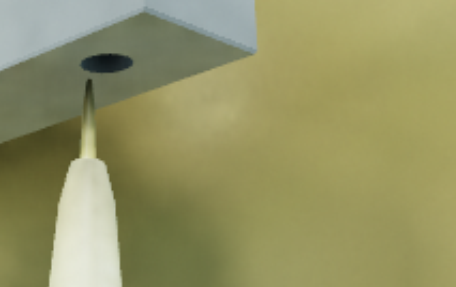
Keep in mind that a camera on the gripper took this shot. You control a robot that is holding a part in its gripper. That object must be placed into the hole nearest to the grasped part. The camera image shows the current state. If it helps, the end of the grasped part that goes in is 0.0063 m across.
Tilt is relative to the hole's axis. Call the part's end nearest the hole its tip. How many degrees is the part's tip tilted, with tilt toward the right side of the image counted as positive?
3°
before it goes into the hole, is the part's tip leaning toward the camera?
no
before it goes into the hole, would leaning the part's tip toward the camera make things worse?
no
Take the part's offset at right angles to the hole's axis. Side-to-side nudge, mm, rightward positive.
2.8 mm
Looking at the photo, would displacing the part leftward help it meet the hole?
No
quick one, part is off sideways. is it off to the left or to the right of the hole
to the left
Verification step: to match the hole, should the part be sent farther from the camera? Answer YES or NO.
NO
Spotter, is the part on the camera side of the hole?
No
